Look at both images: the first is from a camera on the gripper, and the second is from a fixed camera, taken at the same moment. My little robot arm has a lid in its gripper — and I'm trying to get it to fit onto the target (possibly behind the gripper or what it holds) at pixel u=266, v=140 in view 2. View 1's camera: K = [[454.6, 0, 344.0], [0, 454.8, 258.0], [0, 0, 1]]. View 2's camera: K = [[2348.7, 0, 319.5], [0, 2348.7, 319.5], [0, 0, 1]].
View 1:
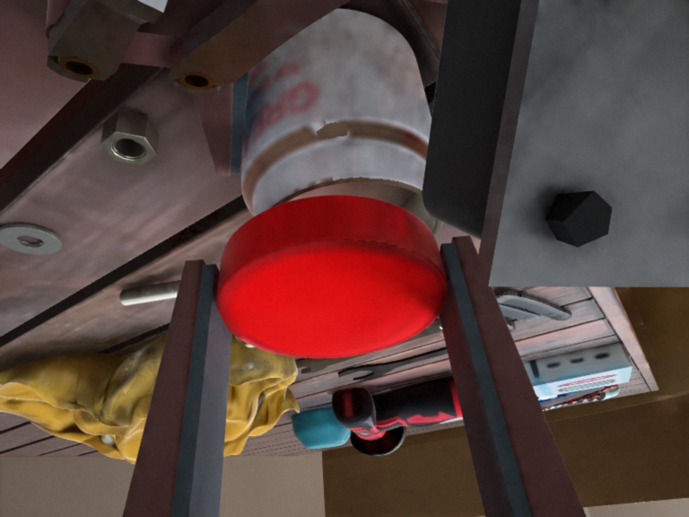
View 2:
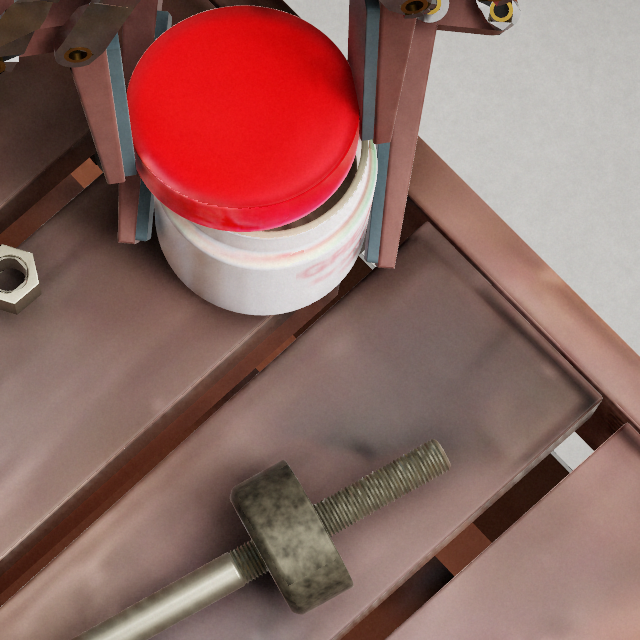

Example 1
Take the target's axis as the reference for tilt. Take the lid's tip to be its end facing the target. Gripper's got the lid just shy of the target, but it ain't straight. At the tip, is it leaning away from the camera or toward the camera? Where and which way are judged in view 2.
Toward
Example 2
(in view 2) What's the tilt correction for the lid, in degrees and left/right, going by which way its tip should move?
3° left
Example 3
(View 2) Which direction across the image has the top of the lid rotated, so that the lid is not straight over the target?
Left
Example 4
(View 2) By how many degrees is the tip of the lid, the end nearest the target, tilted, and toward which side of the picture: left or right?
3° to the right
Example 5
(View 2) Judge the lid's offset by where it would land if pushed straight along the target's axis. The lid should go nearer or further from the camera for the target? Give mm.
Further, 1.3 mm.
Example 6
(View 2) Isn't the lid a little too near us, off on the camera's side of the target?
Yes
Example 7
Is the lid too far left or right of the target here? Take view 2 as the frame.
left
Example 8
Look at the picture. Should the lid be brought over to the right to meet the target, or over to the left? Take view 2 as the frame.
right
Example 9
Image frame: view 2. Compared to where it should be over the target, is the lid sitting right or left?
left
